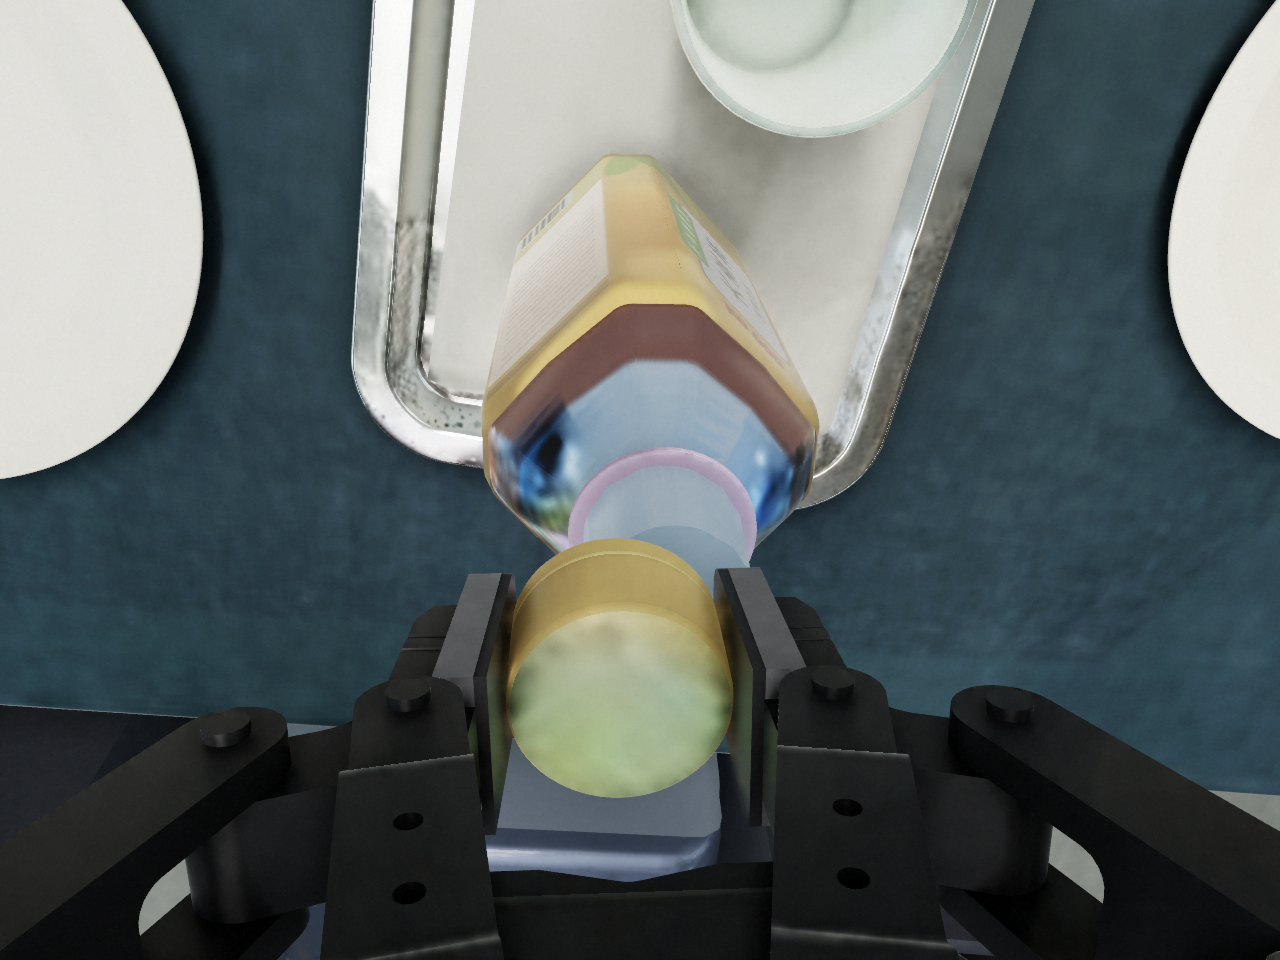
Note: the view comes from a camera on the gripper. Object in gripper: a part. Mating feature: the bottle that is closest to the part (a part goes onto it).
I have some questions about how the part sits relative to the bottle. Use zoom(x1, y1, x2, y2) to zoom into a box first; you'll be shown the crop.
zoom(360, 300, 870, 810)
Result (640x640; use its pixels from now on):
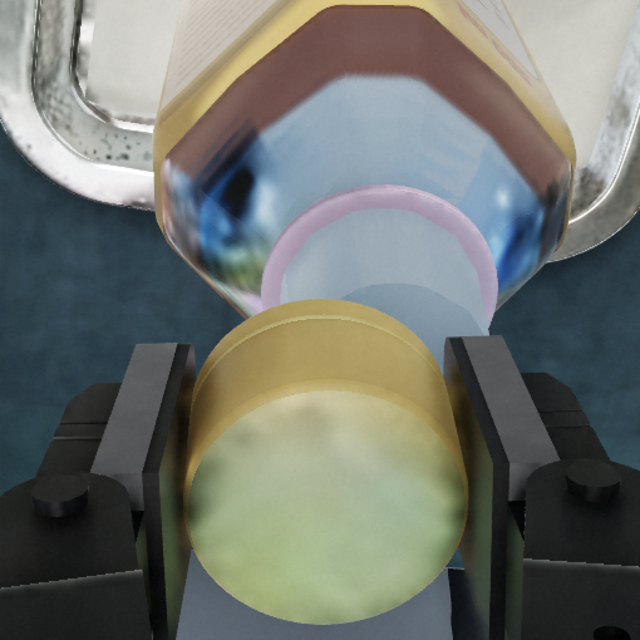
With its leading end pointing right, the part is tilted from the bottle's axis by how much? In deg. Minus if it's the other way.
-1
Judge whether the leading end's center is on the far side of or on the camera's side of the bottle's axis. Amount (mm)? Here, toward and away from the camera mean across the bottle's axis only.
Far side, 0.1 mm
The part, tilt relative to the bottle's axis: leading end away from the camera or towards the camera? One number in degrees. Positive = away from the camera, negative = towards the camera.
+5
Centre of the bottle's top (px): (390, 373)
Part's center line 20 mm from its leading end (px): (325, 507)
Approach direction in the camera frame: [-0.04, -0.46, 0.89]
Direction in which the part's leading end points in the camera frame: [-0.05, -0.38, 0.93]
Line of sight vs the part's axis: 31°
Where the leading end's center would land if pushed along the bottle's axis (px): (319, 379)
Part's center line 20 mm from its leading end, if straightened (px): (322, 520)
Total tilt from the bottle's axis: 5°
